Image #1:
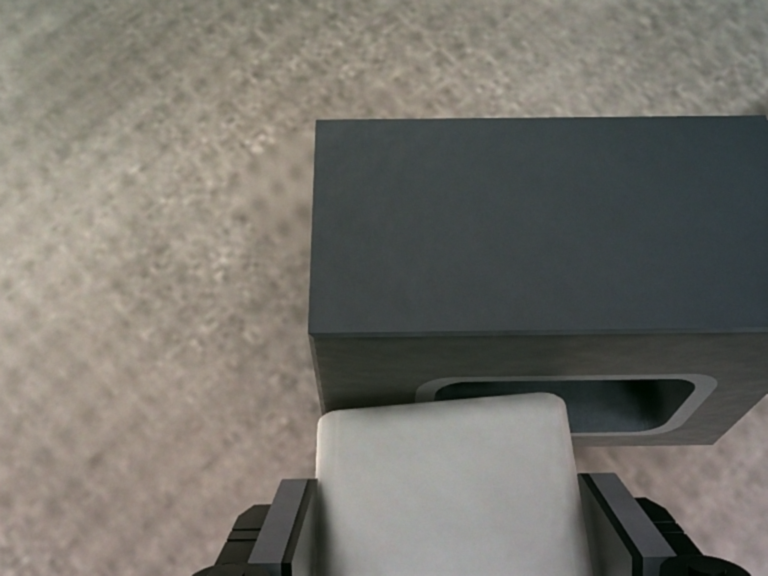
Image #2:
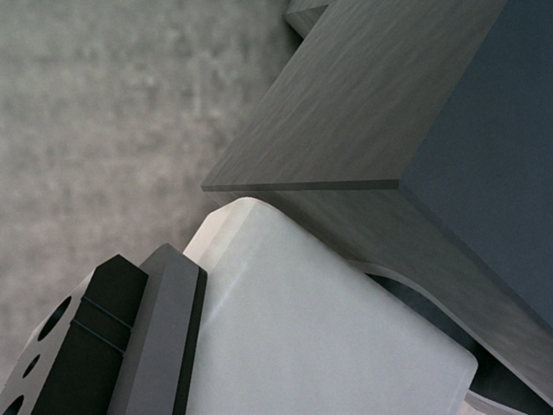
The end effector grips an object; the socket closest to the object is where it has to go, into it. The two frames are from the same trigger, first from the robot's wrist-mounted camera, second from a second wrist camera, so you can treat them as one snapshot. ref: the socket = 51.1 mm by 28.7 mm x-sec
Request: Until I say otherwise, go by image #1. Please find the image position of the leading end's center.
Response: (443, 429)
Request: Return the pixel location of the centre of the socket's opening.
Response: (556, 408)
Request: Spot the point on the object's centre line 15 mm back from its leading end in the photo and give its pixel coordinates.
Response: (447, 499)
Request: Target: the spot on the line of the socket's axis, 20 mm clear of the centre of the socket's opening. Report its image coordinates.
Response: (569, 506)
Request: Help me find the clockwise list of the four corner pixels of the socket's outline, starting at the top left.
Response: (436, 382), (704, 378), (659, 431), (428, 435)
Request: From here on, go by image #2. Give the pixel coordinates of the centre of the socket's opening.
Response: (444, 347)
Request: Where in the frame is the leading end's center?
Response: (339, 286)
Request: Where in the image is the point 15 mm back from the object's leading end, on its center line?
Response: (297, 362)
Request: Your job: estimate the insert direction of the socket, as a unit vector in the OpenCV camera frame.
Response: [0.53, -0.80, 0.26]
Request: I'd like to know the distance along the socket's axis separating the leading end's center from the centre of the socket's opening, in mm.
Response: 2.4
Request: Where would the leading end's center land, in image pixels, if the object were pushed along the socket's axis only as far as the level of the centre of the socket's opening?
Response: (346, 275)
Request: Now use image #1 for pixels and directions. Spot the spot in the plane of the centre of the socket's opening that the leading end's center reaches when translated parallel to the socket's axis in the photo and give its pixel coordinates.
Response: (442, 419)
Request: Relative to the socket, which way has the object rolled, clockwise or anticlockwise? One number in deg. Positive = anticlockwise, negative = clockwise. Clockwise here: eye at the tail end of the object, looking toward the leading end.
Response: 9.8
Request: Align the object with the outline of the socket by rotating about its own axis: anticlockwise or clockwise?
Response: Clockwise
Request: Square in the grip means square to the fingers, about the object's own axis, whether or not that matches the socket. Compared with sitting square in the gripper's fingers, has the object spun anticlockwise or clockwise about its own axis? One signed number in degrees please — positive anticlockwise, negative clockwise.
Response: 7.6
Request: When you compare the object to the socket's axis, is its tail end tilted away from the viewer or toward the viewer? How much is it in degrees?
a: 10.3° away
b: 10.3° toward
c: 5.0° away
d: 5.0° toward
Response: d
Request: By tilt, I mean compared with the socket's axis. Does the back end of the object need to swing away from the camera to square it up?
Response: Yes
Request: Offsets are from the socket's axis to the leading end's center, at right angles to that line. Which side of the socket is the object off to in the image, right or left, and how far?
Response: Left, 23.6 mm
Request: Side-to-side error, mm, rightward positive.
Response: -23.6 mm
